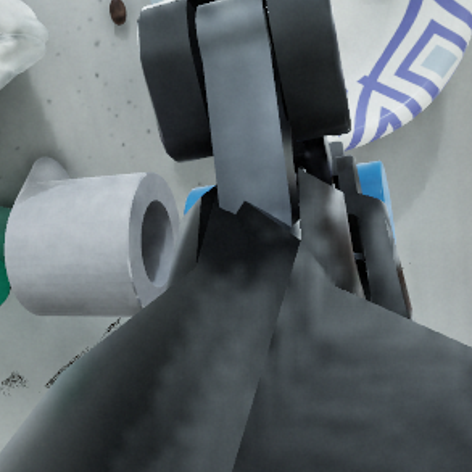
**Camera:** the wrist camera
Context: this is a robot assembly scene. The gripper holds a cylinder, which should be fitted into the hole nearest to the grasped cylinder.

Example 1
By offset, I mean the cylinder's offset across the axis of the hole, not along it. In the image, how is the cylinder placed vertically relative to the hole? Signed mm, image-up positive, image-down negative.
+4.1 mm
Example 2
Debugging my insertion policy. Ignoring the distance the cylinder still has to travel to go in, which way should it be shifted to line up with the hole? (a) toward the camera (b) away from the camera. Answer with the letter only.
b
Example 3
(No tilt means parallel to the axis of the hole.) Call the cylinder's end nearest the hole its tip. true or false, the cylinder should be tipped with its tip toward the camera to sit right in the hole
true
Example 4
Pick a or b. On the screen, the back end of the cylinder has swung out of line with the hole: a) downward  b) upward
b
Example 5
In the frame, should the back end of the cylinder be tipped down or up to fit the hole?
down
